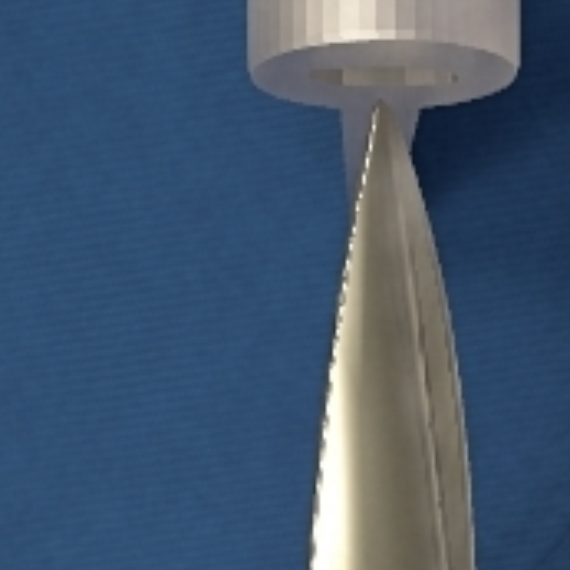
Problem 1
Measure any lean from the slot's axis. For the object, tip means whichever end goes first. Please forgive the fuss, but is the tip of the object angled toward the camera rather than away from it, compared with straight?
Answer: No
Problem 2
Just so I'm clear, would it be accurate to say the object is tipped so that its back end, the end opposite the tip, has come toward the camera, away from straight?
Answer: Yes
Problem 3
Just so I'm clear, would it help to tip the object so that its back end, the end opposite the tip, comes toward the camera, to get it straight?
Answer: No
